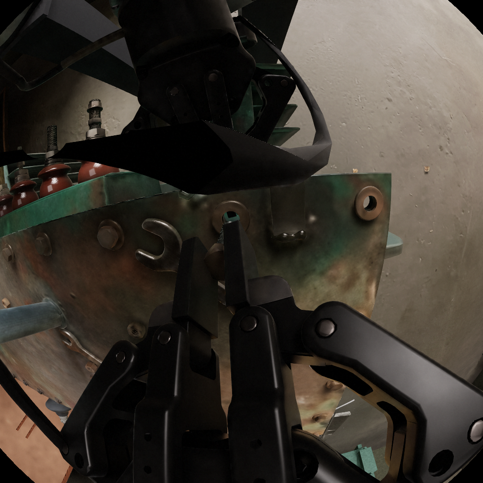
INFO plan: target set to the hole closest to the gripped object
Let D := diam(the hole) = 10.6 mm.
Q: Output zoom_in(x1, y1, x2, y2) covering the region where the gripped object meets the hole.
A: zoom_in(180, 160, 280, 260)
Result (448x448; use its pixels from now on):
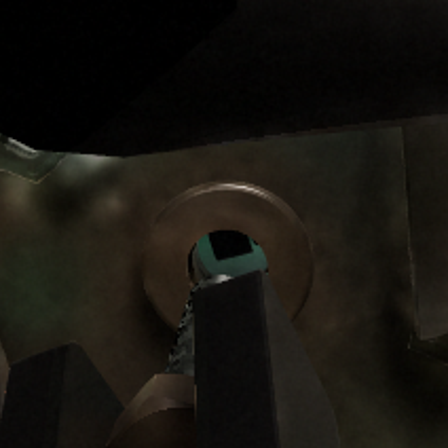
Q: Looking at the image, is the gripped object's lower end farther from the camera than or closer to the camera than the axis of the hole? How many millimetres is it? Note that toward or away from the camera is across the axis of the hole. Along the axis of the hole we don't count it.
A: 4 mm farther
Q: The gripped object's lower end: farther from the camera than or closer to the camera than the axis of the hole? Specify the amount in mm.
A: 4 mm farther
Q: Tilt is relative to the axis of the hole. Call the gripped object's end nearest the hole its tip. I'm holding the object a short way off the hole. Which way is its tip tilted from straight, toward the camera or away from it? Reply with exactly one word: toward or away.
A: toward
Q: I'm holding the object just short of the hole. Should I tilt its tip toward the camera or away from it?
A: Away from the camera.
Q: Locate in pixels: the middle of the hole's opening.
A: [226, 269]
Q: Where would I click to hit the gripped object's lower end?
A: [220, 304]
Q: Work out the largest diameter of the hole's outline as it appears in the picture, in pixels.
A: 82
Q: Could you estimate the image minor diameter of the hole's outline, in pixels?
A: 78
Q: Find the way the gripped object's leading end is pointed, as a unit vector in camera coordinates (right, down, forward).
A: [0.02, -0.39, 0.92]
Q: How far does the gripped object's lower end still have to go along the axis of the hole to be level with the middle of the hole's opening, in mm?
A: 3 mm
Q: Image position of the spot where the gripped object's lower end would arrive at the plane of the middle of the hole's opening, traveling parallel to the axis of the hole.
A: [222, 297]
